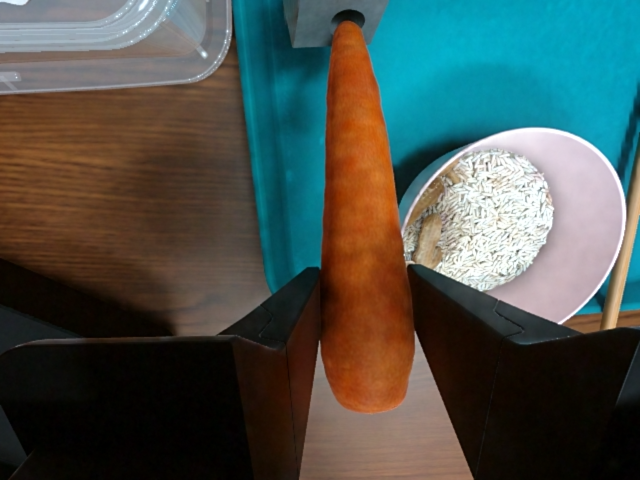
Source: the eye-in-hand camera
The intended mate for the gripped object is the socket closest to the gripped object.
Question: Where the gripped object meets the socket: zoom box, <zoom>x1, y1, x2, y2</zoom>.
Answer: <zoom>250, 0, 430, 180</zoom>
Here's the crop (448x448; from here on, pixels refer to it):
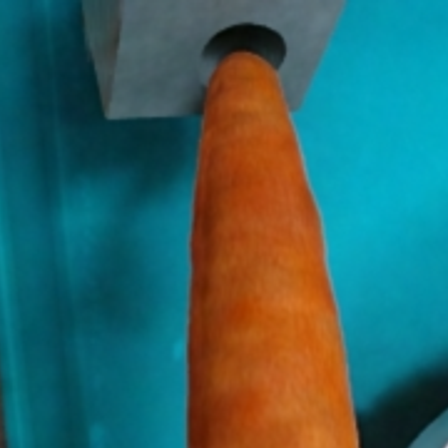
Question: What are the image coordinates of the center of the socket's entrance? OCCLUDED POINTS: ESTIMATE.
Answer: (241,58)
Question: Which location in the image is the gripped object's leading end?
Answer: (241,59)
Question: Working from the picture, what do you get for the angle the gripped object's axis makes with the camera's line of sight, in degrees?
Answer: 48 degrees
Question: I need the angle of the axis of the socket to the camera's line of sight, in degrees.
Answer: 50 degrees
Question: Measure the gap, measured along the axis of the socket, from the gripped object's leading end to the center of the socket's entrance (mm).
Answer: 2.1 mm
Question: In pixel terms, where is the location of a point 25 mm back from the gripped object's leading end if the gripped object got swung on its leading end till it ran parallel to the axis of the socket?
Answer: (277,212)
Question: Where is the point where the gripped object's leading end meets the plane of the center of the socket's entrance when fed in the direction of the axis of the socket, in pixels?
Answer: (238,47)
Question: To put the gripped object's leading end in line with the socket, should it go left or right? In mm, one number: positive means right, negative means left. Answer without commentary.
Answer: 0.1
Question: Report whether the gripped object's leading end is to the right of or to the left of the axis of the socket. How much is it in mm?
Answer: Left, 0.1 mm
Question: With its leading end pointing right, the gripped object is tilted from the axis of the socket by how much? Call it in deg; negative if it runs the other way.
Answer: 9
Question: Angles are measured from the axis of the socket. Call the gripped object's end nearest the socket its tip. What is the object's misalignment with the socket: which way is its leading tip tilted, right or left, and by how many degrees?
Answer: Right, 9 degrees
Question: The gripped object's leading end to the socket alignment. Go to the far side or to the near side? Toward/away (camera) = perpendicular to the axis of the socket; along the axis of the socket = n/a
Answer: Far side
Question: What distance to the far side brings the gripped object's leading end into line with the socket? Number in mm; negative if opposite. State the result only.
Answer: 2.5
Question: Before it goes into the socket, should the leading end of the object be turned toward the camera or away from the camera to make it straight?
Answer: toward
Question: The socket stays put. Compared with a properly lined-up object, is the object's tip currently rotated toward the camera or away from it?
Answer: The tip is rotated 2° away from the camera.
